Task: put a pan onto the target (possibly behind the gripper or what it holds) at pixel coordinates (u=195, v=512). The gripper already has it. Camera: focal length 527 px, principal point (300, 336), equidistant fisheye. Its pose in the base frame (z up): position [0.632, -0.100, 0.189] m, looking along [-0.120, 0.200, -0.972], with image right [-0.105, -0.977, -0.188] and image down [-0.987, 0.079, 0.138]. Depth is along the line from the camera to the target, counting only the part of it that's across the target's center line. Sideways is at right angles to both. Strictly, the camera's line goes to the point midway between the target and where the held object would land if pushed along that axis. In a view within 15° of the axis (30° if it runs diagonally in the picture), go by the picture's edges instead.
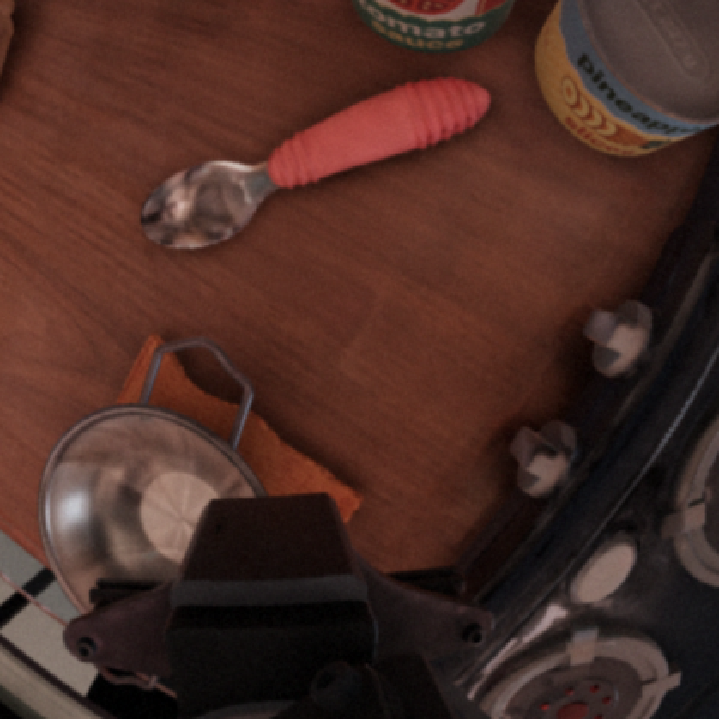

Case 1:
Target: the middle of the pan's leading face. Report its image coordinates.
(183, 519)
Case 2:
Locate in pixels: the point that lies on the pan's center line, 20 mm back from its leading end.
(160, 535)
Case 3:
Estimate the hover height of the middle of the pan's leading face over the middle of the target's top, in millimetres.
9.2 mm
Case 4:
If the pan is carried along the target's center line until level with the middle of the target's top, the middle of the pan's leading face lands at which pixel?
(192, 509)
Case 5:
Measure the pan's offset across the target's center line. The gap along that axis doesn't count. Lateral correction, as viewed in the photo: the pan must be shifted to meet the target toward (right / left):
Right
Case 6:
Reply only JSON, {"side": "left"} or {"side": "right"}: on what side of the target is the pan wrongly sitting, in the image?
{"side": "left"}
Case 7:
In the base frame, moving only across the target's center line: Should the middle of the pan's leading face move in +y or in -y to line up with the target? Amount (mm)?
-y, 1.0 mm
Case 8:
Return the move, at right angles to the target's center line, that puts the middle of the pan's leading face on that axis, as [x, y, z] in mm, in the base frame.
[-1.2, -1.0, 0.0]
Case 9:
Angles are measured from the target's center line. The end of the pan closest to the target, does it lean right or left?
It leans right.
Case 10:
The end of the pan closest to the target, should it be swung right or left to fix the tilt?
It should be swung left.
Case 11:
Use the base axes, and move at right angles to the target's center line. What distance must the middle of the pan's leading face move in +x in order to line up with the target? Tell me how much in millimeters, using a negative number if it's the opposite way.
-1.2
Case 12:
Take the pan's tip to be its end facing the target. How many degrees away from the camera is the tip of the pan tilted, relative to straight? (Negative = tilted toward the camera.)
5°
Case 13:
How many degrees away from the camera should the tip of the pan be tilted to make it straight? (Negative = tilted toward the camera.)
-5°
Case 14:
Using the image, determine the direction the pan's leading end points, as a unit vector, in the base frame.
[-0.15, -0.03, -0.99]
